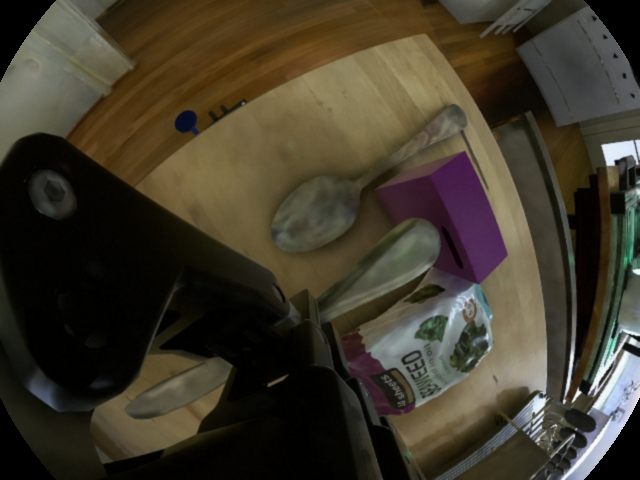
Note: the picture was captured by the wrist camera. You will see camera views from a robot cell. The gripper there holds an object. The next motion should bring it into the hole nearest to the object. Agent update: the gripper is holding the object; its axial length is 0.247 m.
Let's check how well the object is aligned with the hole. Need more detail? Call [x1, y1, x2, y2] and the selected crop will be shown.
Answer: [280, 140, 510, 370]
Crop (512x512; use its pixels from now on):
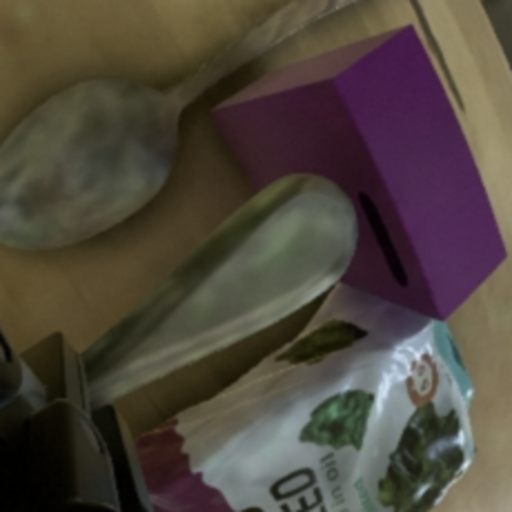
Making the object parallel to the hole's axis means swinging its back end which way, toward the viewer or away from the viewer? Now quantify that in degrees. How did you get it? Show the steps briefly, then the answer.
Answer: If it were straight, the object would be seen about 64° from end-on
It's seen about 68° from end-on
Its back end leans 68 - 64 = 4° away from the viewer, so its leading end points toward the viewer
=> 4° toward
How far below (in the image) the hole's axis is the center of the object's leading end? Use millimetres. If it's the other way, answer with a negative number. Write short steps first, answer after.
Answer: Leading end at [349, 201], hole at [384, 241]
Gap along the axis ≈ 6.4 mm
Pushed straight in, it lands at [369, 184]
Its miss has a component of 52.8 px toward the top of the picture
Scale that way ≈ 4.44 px/mm
Offset = 52.8 / 4.44 = 11.9 mm
=> -11.9
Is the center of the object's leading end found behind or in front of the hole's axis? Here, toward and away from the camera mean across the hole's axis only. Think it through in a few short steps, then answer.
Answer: Leading end at [349, 201], hole at [384, 241]
Gap along the axis ≈ 6.4 mm
Pushed straight in, it lands at [369, 184]
Its miss has a component of 22.3 px toward the viewer
Scale that way ≈ 2.02 px/mm
Offset = 22.3 / 2.02 = 11.0 mm
=> In front
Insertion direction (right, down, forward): [0.83, -0.56, 0.04]
